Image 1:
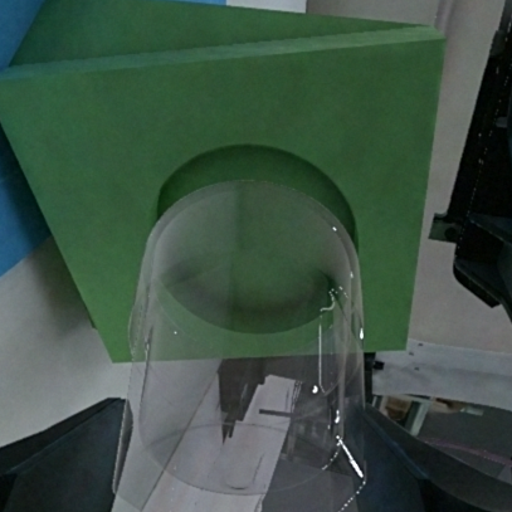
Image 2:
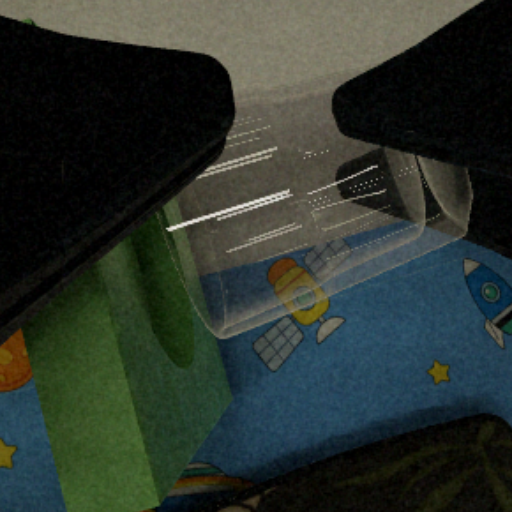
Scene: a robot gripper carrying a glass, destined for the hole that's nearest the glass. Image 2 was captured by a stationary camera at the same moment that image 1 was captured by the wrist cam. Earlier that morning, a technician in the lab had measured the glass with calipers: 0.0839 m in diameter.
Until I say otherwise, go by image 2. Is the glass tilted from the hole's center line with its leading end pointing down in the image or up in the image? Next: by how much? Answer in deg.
1 degree down

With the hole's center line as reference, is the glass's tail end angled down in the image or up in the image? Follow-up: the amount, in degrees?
1 degree up

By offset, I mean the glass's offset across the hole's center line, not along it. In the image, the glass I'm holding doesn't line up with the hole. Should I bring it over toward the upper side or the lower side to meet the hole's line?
lower

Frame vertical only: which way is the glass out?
Toward the top

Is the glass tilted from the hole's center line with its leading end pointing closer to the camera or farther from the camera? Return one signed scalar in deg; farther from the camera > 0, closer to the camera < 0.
+2

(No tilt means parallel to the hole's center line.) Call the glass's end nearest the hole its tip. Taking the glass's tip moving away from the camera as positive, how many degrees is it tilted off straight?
2°

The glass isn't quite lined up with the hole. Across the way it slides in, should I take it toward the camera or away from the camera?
toward

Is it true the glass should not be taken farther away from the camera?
Yes
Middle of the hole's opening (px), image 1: (253, 253)
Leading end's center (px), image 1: (252, 283)
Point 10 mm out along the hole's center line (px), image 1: (251, 267)
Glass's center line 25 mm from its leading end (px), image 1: (249, 324)
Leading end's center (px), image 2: (187, 226)
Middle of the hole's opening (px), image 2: (155, 251)
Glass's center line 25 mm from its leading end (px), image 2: (253, 204)
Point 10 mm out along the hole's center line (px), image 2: (182, 243)
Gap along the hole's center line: 13.3 mm
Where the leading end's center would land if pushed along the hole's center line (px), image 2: (151, 236)
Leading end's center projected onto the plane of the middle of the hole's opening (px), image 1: (254, 265)
